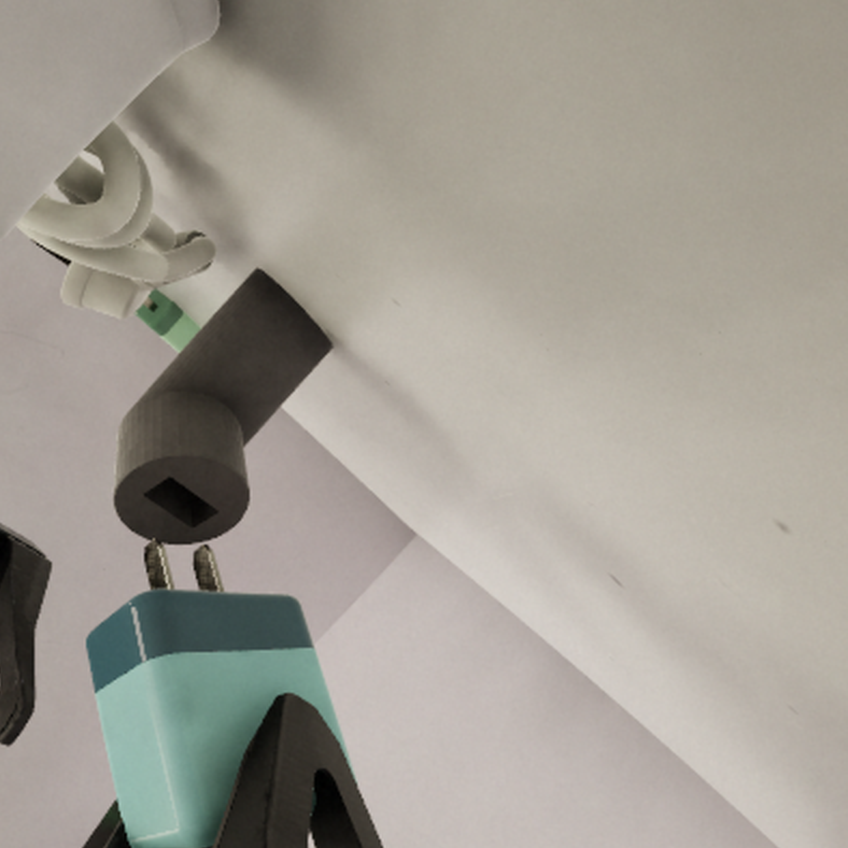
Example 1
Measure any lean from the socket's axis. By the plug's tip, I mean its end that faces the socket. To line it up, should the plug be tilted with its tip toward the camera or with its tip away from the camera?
Tilt it 12.3° with its tip away from the camera.
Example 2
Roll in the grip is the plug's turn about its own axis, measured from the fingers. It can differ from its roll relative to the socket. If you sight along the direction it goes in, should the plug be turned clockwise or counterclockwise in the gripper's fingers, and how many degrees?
Clockwise, 13.1 degrees
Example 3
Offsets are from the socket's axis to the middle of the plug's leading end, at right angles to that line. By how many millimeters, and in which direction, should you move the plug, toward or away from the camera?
2 mm toward the camera
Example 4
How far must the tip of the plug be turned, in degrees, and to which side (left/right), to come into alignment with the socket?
10.5 degrees, right
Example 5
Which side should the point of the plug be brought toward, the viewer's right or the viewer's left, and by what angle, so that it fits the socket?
The viewer's right, 10.5°
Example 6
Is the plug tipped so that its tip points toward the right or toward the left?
Its tip points toward the left.
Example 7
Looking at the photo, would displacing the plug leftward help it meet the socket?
No
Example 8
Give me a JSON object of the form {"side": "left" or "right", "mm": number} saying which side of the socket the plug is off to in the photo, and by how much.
{"side": "left", "mm": 1}
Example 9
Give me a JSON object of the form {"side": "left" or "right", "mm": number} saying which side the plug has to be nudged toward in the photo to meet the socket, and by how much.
{"side": "right", "mm": 1}
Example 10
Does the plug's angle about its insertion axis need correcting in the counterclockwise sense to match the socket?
No.
